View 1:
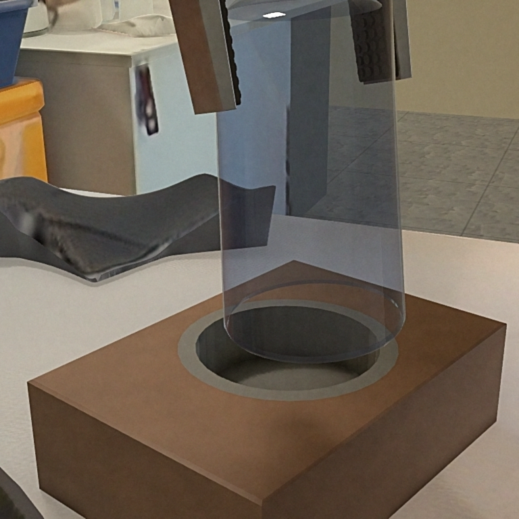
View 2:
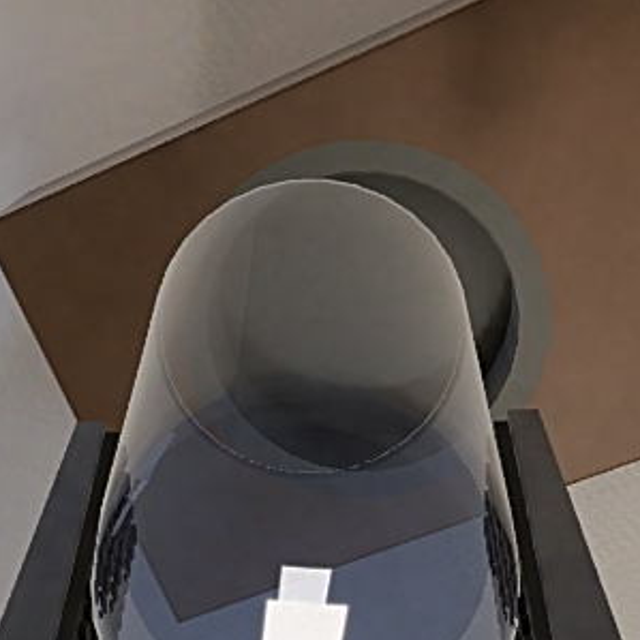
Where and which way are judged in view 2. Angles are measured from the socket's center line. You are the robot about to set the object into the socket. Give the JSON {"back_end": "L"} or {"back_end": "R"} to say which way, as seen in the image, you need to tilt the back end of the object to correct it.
{"back_end": "L"}

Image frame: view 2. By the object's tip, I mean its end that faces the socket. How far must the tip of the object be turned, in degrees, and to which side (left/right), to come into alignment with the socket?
3 degrees, right

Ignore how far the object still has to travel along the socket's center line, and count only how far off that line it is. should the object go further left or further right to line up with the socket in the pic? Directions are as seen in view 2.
further right

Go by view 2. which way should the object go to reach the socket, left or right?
right

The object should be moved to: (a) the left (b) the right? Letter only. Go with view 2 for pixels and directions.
b
